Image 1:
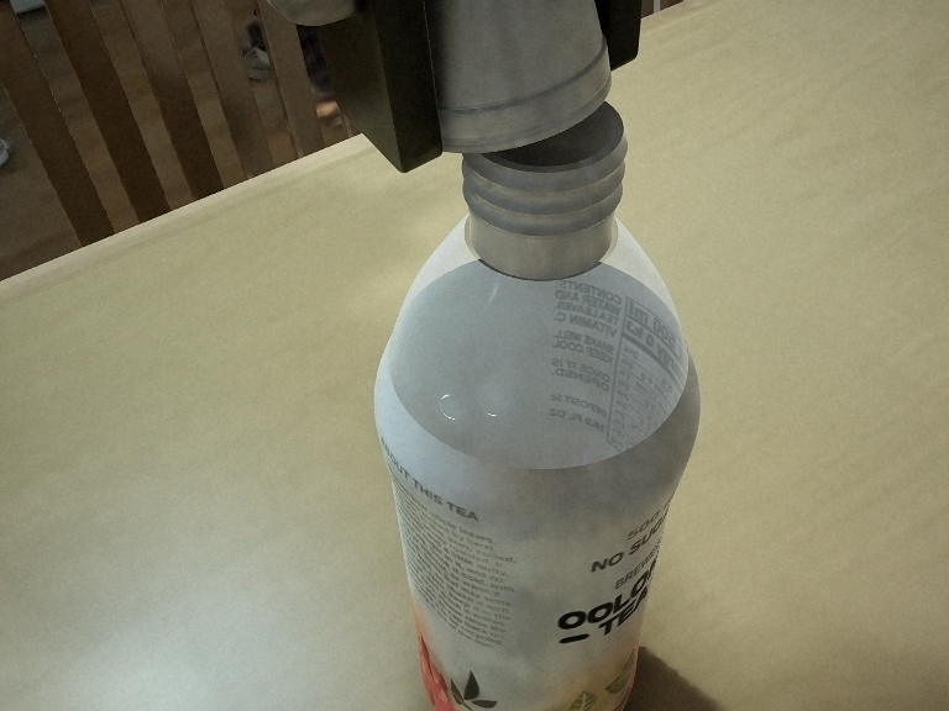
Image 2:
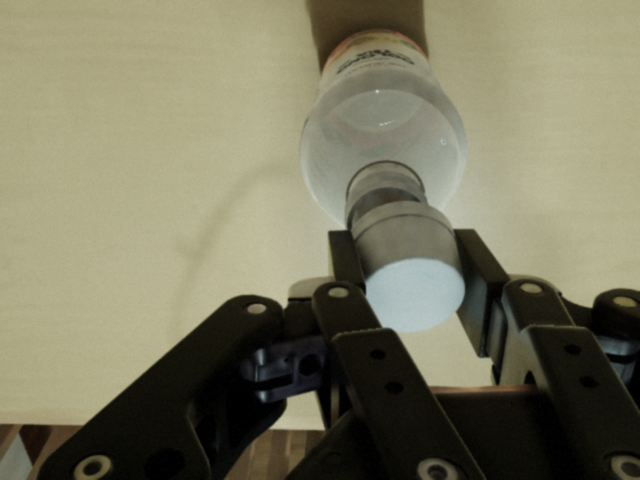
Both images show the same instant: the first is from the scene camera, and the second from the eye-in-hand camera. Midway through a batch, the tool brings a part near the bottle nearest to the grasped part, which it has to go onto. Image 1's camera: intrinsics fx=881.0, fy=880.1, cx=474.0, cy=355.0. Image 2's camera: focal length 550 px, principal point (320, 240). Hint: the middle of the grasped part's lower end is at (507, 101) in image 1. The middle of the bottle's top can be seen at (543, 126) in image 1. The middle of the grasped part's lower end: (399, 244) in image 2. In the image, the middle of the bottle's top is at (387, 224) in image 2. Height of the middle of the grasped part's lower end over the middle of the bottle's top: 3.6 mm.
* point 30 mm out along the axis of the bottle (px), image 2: (391, 276)
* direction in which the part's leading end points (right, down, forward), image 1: [0.22, 0.74, 0.63]
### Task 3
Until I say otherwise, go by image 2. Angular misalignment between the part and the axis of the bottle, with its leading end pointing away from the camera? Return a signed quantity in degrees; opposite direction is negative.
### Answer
-12
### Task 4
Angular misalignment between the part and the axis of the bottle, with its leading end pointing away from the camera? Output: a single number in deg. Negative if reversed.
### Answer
-12
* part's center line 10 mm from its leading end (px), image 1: (493, 39)
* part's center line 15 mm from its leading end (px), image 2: (407, 277)
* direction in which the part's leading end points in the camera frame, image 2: [-0.03, -0.64, 0.77]
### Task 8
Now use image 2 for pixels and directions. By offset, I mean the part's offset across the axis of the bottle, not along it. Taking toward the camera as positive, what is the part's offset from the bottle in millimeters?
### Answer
-5 mm
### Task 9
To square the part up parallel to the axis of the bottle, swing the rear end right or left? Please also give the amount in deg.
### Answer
left, 4°
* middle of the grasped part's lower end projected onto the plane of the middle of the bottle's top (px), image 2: (399, 238)
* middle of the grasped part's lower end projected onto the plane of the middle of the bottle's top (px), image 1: (507, 121)
